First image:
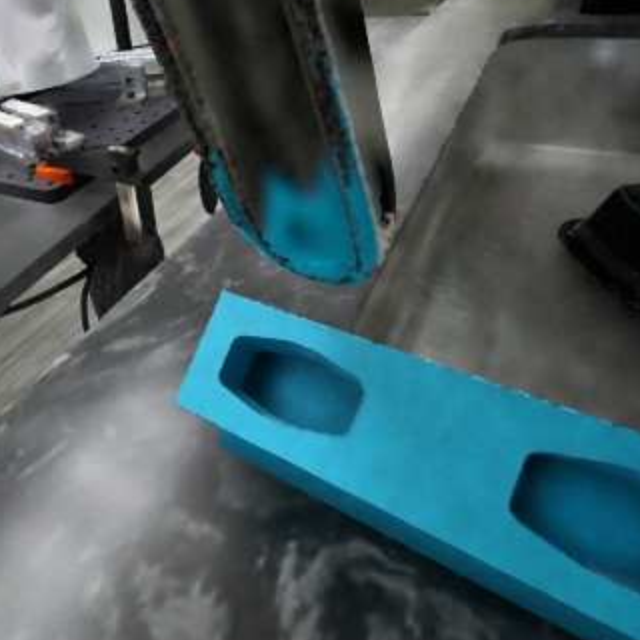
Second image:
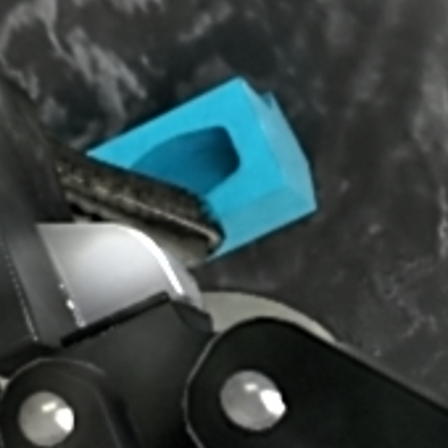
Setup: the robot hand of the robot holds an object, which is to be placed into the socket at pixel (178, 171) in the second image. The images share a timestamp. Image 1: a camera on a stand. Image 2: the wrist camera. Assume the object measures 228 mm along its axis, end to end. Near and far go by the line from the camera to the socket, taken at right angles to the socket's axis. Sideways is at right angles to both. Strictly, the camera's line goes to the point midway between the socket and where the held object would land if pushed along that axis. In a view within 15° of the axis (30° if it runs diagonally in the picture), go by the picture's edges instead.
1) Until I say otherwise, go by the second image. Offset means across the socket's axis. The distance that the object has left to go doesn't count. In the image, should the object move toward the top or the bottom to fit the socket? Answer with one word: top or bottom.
top
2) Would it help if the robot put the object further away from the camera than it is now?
Yes
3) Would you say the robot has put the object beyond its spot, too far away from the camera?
No
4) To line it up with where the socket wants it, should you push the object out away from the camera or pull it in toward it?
Push out
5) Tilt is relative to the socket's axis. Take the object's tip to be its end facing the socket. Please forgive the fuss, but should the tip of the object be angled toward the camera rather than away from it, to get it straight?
No
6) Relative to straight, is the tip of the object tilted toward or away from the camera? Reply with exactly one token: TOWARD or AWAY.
TOWARD
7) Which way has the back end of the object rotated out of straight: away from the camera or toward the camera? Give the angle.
Away from the camera, 3°
